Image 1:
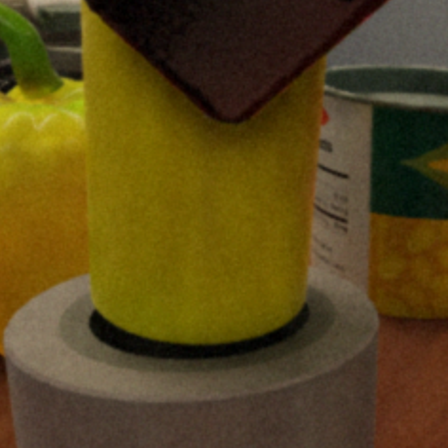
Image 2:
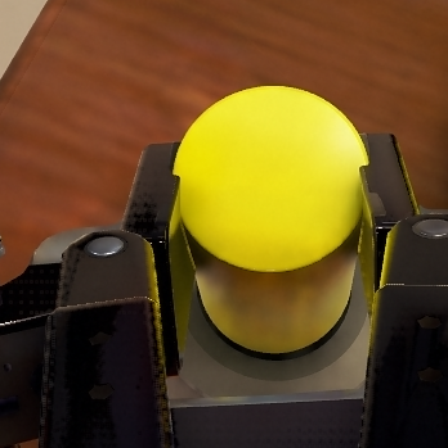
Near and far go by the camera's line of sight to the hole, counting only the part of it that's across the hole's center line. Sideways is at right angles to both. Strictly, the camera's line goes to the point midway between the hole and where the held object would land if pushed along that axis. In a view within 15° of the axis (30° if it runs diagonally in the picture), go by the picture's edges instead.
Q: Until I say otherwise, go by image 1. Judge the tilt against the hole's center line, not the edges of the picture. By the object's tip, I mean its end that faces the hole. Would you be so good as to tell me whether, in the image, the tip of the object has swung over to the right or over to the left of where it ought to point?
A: It has swung 3° over to the left.
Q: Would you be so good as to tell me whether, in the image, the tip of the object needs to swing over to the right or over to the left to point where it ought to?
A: It needs to swing 3° over to the right.
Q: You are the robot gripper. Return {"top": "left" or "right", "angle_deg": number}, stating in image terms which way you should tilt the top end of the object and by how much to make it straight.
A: {"top": "left", "angle_deg": 3}
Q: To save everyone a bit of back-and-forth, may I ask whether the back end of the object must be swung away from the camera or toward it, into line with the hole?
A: Away
